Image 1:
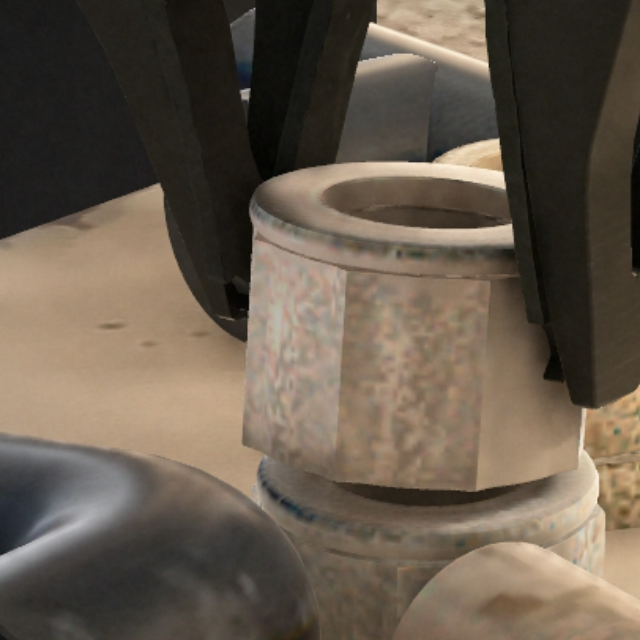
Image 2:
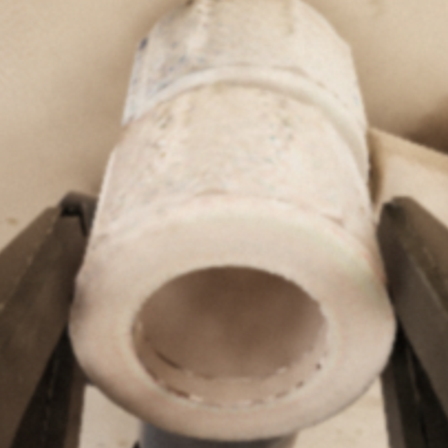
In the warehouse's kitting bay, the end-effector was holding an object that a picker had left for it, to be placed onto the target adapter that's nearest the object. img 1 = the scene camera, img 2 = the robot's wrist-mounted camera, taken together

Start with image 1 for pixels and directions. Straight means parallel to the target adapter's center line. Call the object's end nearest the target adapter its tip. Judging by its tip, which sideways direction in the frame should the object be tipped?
Right
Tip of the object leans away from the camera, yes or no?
No
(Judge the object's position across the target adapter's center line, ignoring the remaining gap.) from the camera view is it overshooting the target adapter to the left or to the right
to the left
